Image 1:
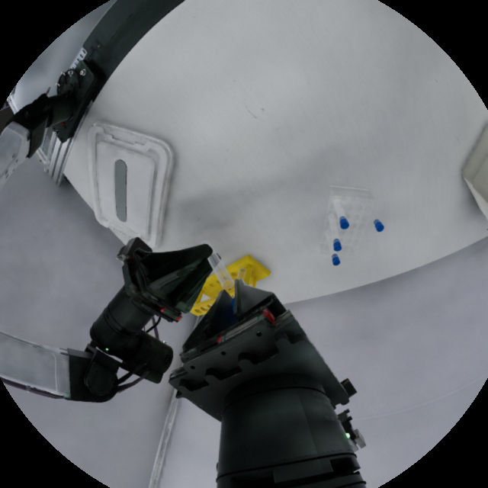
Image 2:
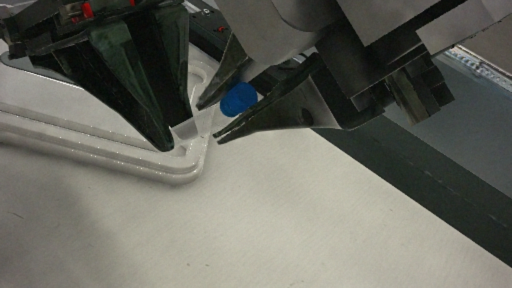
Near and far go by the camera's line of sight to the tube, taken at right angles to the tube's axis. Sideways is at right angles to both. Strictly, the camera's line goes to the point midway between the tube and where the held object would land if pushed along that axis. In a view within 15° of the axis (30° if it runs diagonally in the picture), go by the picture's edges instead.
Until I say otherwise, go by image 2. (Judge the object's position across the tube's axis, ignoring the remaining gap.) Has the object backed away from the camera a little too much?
No
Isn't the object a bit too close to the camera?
Yes
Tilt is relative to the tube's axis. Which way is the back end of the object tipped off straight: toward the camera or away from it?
The back end is tipped away from the camera.
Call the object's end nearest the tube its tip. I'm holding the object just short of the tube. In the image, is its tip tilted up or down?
Down
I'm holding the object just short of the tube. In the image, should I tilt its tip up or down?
Up
